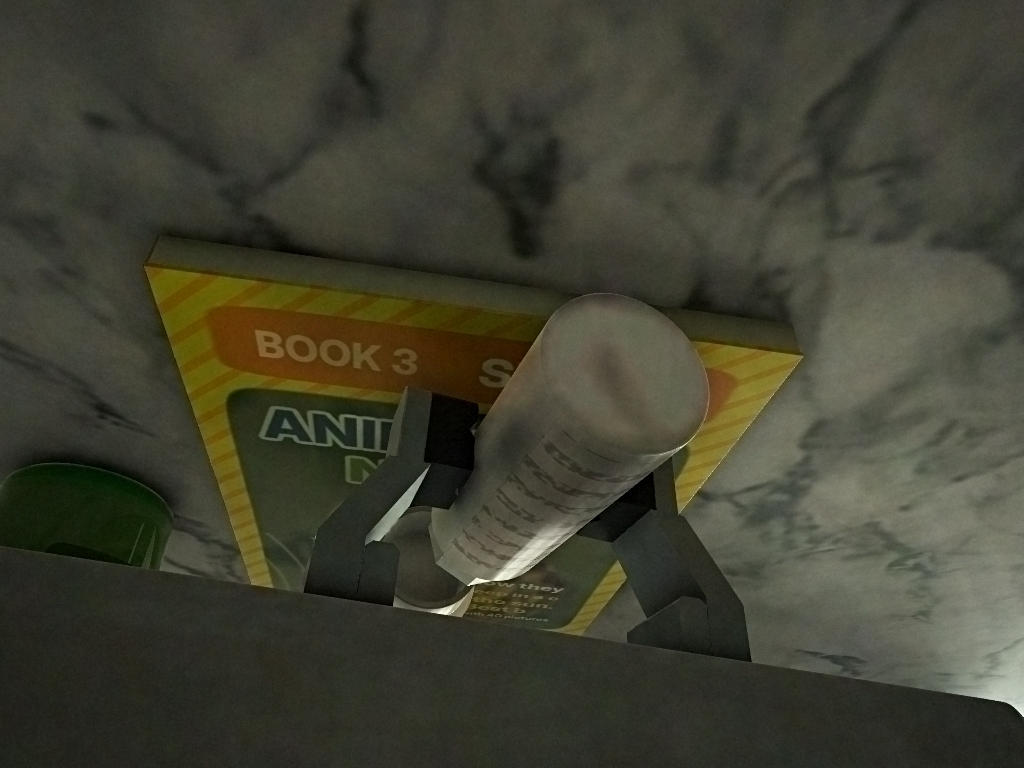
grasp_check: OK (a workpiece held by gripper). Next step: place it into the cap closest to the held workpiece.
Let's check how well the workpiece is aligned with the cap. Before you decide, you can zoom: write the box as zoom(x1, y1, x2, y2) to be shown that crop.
zoom(270, 180, 740, 650)
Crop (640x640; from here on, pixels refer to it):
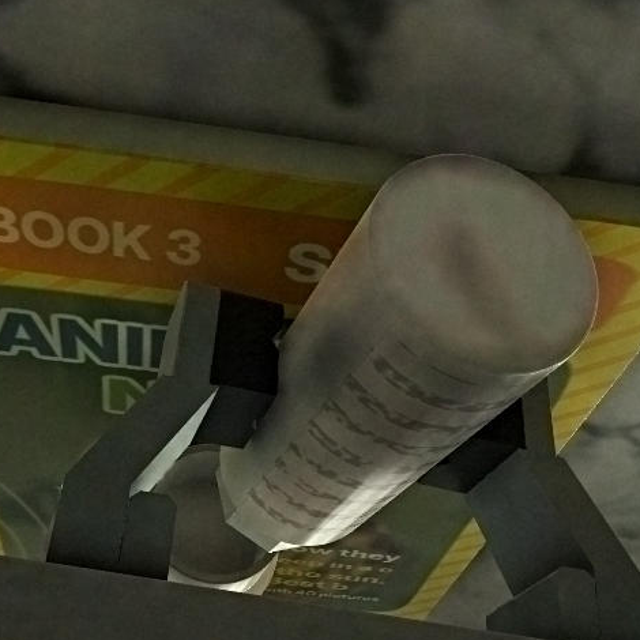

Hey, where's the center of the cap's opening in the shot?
(215, 510)

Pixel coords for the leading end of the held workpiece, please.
(278, 487)

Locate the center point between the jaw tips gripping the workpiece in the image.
(355, 334)

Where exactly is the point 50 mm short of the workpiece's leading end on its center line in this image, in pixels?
(378, 378)

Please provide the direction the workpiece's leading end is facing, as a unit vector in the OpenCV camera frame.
[-0.32, 0.48, 0.81]

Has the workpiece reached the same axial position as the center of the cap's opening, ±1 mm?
no

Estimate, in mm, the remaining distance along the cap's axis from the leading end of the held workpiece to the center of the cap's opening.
16.8 mm

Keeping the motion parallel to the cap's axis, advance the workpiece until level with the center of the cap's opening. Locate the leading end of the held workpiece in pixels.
(252, 523)

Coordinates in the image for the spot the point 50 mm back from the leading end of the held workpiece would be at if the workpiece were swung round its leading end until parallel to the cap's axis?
(382, 342)

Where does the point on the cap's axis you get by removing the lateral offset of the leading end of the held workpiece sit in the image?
(239, 473)

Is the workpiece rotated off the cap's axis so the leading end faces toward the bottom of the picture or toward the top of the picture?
up

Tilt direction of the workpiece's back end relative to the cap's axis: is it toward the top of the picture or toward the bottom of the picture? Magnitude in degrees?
down, 7 deg

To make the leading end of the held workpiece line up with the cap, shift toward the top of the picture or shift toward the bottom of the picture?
up

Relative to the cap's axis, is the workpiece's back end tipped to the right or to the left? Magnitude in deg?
left, 1 deg

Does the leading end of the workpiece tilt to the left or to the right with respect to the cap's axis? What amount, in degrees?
right, 1 deg
